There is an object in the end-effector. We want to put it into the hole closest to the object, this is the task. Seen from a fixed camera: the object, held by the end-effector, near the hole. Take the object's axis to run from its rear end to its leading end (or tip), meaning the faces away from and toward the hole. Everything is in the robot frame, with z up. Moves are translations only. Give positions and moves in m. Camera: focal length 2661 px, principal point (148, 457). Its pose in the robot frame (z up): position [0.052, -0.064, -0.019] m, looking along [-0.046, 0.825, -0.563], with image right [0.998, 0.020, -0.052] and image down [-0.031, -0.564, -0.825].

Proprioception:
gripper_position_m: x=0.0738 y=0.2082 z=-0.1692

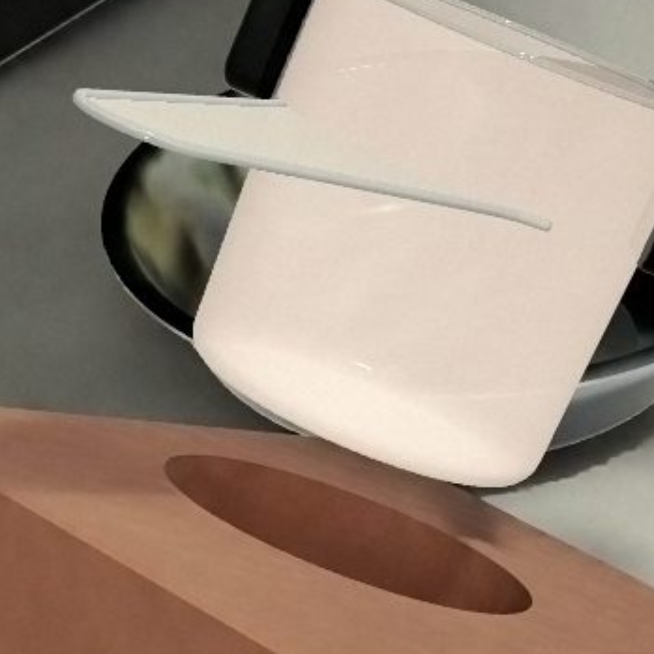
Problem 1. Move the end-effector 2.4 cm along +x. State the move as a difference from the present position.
x=0.0240 y=0.0000 z=0.0000
